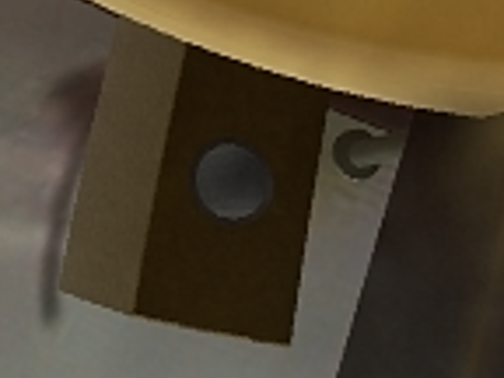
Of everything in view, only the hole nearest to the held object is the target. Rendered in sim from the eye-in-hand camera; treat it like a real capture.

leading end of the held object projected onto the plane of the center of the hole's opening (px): (299, 164)
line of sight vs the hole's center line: 19 degrees
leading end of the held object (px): (355, 155)
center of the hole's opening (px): (231, 181)
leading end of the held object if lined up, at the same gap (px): (279, 174)

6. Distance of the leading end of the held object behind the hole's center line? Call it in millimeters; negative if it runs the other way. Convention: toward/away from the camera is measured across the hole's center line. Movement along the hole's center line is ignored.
9.6

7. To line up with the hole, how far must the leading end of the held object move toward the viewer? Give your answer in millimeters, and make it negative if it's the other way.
9.6
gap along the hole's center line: 16.2 mm
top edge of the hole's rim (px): (224, 144)
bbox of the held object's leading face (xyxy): [331, 130, 377, 180]
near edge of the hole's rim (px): (196, 186)
